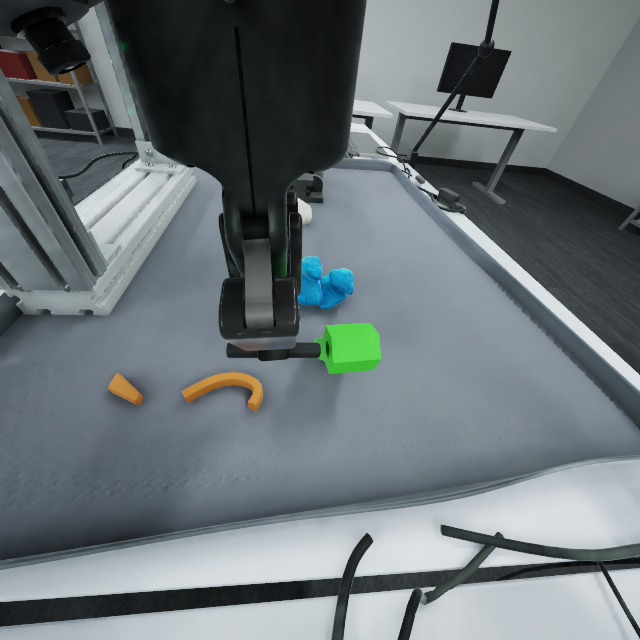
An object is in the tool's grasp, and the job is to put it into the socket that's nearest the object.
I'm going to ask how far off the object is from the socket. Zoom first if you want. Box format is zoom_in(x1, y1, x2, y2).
zoom_in(250, 300, 350, 400)
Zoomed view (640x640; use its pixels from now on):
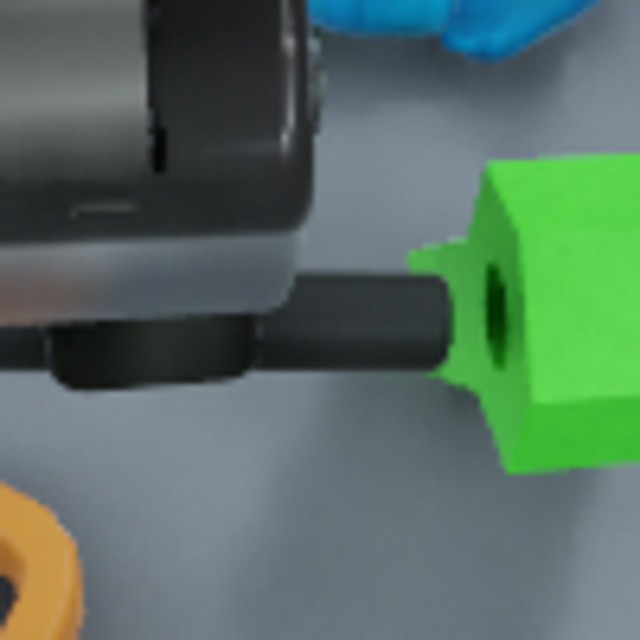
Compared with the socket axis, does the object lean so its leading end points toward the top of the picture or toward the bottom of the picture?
down
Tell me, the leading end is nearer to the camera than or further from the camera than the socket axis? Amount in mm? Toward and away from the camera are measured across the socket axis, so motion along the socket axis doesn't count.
Can't tell exactly from this view: probably between 10.0 mm nearer and 6.0 mm further. A closer look or another angle would help.
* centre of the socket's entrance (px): (495, 316)
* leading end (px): (446, 321)
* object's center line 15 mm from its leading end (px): (322, 320)
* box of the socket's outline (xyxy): [483, 260, 508, 373]
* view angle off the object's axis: 78°
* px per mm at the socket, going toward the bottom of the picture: 8.2
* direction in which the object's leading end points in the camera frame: [0.98, 0.03, 0.20]
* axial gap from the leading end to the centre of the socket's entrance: 6.9 mm
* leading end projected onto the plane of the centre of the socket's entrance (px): (503, 317)
